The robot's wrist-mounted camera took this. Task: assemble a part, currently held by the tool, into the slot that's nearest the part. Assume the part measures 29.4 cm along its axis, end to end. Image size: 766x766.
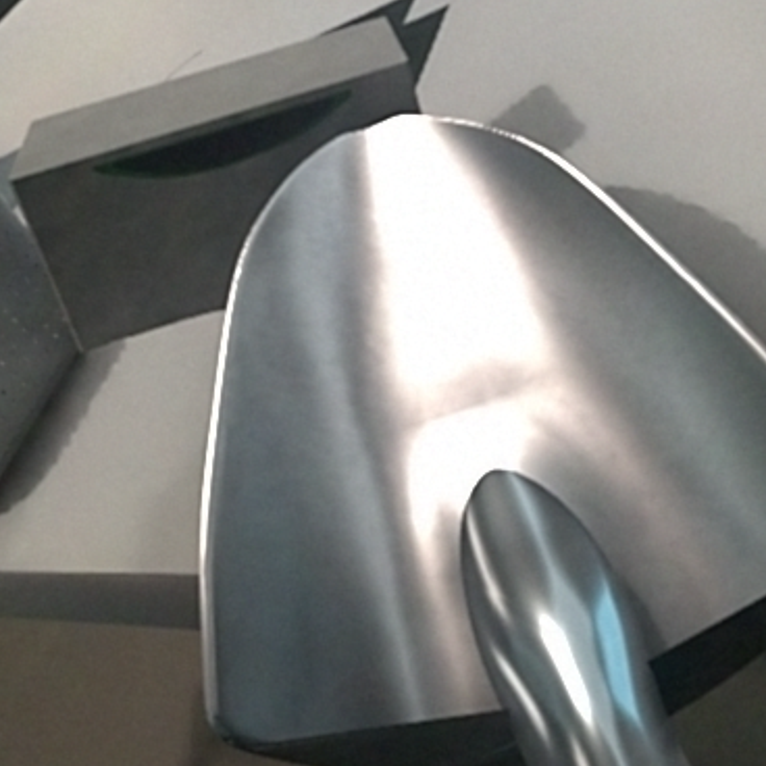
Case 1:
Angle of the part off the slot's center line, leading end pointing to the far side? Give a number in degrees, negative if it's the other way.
-2
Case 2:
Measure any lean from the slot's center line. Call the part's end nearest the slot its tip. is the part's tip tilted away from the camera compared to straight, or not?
no
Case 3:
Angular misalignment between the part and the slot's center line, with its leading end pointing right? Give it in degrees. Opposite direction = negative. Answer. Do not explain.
-1
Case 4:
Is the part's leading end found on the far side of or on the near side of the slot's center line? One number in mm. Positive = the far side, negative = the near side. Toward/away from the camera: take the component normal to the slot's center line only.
-4.3
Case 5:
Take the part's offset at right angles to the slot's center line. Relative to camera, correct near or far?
Far
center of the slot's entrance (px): (228,146)
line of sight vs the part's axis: 28°
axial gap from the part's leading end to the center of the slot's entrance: 13.6 mm
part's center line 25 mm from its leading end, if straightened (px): (388,178)
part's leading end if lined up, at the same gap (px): (229,172)
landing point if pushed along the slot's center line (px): (361,102)
